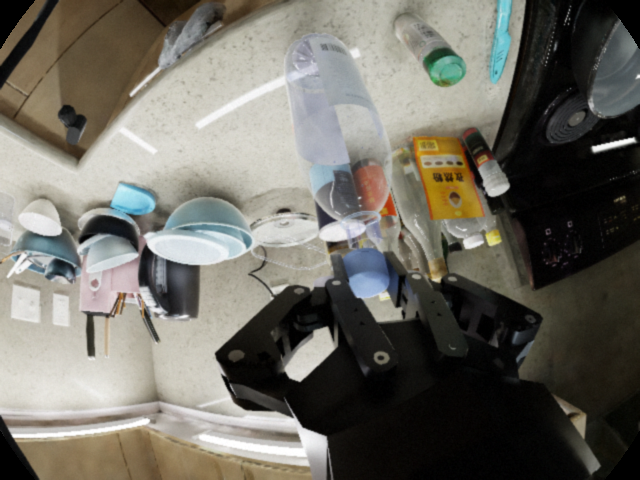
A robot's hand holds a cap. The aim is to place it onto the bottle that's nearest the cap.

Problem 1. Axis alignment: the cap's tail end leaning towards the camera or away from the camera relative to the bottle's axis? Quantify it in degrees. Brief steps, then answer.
If it were straight, the cap would be seen about 77° from end-on
It's seen about 50° from end-on
Its tail end leans 77 - 50 = 27° towards the camera, so its leading end points away from the camera
Final answer: Towards, 27 degrees

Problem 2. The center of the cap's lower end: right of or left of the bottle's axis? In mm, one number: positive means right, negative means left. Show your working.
Leading end at (362, 263), bottle at (365, 243)
Gap along the axis ≈ 14.9 mm
Pushed straight on, it lands at (358, 242)
Its miss has a component of 7.0 px left
Scale that way ≈ 1.44 px/mm
Offset = 7.0 / 1.44 = 4.9 mm
Final answer: -4.9
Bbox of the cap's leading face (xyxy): [340, 247, 384, 277]
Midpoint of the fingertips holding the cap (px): (361, 266)
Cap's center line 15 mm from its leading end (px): (366, 281)
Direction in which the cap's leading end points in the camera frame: [-0.04, -0.69, 0.72]
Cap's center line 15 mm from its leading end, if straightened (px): (367, 285)
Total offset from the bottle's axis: 8.2 mm
